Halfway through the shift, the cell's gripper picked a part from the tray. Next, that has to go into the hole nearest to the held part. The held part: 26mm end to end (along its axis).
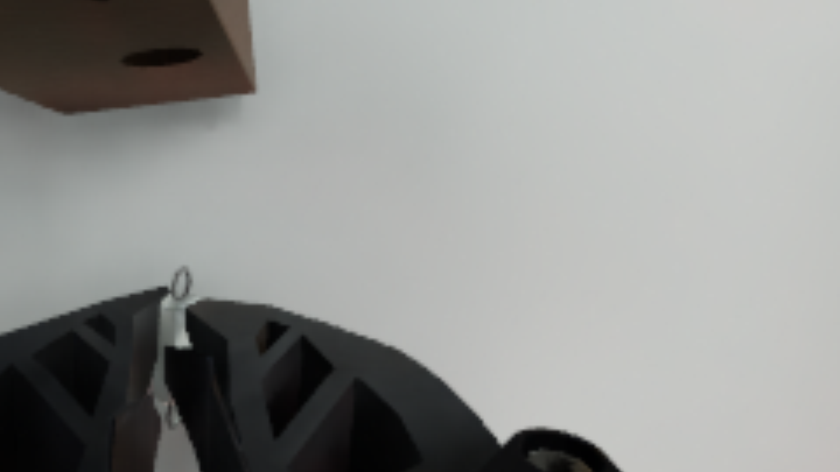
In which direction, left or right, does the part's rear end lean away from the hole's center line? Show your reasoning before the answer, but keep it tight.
Leading end at [182, 265]
20 mm back along its center line: [176, 390]
If it were straight, that would be at [193, 400]
The difference has a component of 16.3 px left
At about 6.59 px/mm, that's 16.3 / 6.59 = 2.5 mm
Its rear end leans asin(2.5 / 20) = 7° that way, so its leading end points right
So: Left

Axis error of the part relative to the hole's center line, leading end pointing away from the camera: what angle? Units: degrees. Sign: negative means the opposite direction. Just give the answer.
-13

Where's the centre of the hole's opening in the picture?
[161, 57]

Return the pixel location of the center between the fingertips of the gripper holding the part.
[177, 343]

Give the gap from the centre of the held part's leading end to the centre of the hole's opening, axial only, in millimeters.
30.2

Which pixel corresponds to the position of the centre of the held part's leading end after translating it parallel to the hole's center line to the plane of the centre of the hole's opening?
[165, 68]

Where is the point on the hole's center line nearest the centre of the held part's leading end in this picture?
[179, 268]
